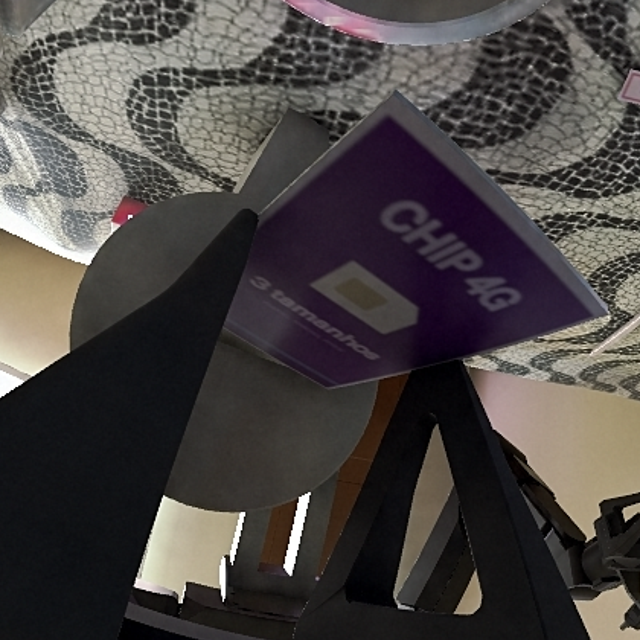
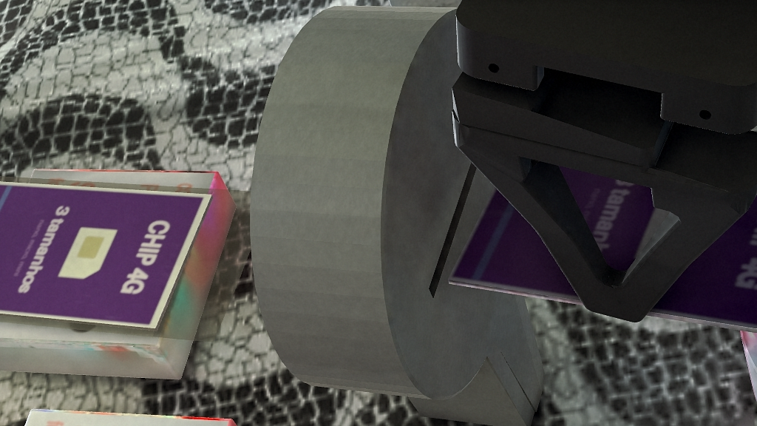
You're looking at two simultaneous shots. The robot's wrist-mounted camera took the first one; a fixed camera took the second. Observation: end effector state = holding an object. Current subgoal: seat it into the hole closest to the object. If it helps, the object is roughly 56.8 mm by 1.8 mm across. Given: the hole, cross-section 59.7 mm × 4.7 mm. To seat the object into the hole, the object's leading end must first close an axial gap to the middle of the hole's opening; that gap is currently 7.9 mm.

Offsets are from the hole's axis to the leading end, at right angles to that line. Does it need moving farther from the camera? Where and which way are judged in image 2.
Yes.

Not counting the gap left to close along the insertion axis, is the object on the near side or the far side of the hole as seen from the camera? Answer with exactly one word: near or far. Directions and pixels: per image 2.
near

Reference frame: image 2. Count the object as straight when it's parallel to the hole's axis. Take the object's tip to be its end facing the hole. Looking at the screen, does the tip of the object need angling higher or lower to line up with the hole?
Lower

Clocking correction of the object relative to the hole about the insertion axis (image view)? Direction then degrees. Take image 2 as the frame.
CCW 10 deg
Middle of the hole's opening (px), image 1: [243, 343]
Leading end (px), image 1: [256, 344]
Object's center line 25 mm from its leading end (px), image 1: [299, 327]
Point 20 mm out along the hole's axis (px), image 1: [268, 330]
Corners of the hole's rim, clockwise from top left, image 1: [157, 300], [324, 365], [321, 378], [152, 314]
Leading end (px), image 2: [485, 208]
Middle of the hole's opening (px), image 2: [460, 204]
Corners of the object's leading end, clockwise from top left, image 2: [518, 139], [519, 143], [449, 283], [448, 278]
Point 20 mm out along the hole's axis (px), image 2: [530, 209]
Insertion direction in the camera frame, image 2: [-0.92, -0.06, 0.40]
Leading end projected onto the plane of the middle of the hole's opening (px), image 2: [457, 206]
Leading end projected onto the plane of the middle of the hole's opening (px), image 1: [246, 348]
